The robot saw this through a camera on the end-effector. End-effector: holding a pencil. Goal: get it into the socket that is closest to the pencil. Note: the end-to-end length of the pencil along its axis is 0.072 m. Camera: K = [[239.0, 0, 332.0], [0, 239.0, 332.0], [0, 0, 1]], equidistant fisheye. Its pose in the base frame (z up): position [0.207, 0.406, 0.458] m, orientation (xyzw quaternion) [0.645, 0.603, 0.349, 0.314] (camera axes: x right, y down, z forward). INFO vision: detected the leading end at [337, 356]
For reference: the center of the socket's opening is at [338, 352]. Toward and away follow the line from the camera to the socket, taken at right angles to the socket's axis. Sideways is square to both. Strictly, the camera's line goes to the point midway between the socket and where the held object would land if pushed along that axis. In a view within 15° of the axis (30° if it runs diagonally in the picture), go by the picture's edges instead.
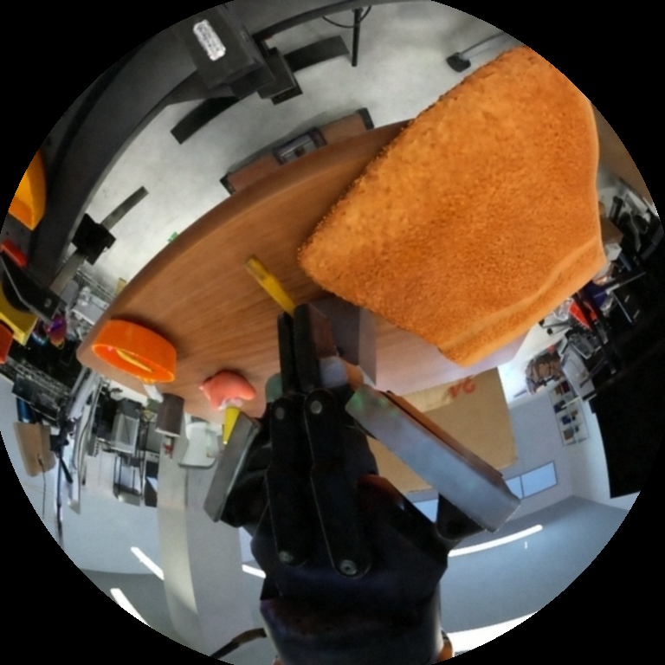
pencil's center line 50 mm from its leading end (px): [281, 295]
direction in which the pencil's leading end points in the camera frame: [0.49, 0.57, 0.66]
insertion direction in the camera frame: [0.40, 0.49, 0.77]
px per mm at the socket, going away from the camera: 1.5
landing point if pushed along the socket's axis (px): [338, 357]
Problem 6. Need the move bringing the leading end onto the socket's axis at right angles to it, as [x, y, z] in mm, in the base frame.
[0.0, 0.0, -3.6]
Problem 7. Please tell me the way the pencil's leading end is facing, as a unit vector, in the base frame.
[0.88, 0.45, 0.14]
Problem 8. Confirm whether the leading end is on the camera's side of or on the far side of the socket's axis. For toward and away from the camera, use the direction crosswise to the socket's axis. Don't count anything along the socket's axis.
camera's side
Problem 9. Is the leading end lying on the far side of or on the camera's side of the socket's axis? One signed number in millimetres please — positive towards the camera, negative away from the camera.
3.0
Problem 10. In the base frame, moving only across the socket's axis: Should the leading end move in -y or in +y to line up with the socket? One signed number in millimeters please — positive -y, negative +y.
0.0
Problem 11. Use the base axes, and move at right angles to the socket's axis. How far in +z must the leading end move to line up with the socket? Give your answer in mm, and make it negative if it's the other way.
-3.6
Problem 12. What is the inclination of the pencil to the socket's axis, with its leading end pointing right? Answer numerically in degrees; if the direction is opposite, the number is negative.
0
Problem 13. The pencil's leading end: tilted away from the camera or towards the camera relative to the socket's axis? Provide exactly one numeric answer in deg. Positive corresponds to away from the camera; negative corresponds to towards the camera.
-10
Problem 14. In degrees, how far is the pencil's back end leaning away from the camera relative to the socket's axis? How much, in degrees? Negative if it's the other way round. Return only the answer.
10
